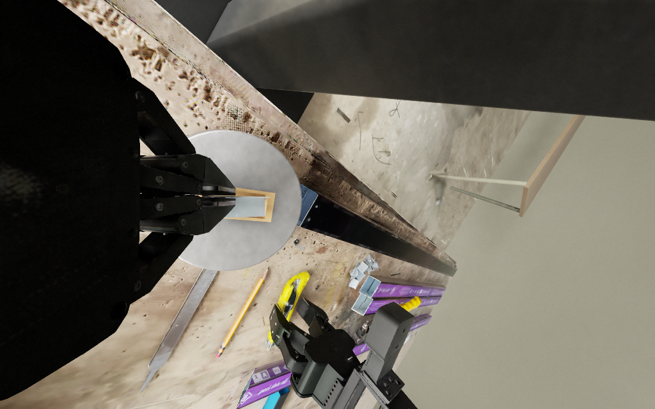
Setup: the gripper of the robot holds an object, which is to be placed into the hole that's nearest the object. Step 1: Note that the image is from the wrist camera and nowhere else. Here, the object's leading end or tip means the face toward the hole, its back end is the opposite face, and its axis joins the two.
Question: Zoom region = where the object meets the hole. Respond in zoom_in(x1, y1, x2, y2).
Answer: zoom_in(170, 140, 300, 270)
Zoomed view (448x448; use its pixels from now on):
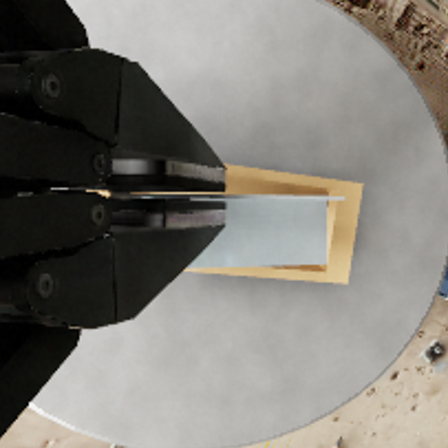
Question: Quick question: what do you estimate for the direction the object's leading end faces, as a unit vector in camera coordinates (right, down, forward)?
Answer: [-0.50, -0.03, 0.86]
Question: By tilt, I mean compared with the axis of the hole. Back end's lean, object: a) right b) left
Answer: a
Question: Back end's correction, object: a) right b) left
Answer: b
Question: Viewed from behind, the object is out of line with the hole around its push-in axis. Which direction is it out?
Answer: Counterclockwise
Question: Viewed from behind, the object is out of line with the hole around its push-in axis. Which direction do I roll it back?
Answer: Clockwise
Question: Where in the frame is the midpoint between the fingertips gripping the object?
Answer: [162, 195]
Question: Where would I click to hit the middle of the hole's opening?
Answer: [227, 219]
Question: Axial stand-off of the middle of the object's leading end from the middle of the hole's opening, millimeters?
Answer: Can't tell exactly from nearly end-on: about 4 to 26 mm. A side view would help.
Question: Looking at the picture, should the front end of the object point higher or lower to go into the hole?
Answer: higher
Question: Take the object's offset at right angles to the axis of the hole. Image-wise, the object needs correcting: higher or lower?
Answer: Higher
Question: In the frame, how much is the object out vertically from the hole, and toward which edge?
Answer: 1.1 mm, toward the bottom edge
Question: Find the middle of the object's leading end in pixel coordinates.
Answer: [226, 231]
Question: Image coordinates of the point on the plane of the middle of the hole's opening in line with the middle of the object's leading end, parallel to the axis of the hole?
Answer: [222, 224]
